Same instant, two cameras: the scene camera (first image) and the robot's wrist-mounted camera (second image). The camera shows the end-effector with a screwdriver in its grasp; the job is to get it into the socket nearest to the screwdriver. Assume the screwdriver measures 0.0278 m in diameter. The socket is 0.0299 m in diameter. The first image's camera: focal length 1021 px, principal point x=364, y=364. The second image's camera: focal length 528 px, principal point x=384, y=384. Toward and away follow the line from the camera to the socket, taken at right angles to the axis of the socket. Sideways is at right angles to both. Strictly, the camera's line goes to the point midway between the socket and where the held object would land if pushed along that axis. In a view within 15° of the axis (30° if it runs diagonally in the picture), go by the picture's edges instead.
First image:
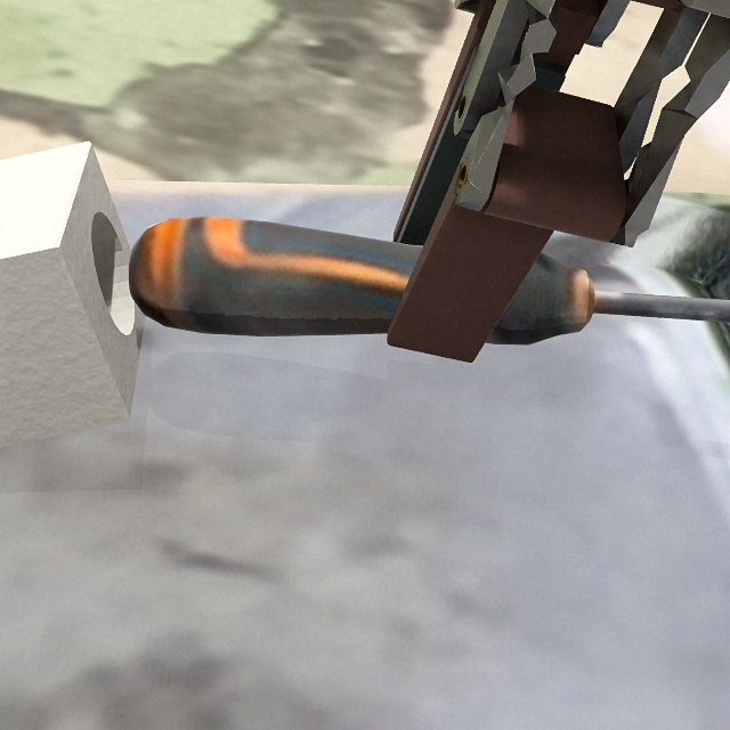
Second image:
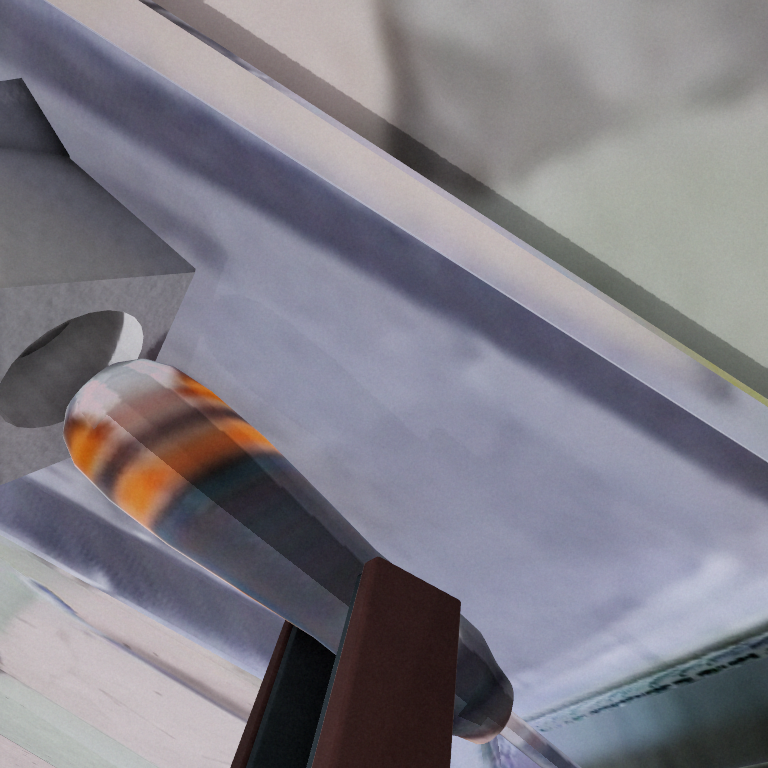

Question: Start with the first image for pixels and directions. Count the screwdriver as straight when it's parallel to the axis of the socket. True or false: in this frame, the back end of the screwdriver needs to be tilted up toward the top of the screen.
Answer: True
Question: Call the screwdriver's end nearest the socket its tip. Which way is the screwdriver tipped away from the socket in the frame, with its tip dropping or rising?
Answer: rising
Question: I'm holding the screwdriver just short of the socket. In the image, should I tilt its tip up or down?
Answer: Down
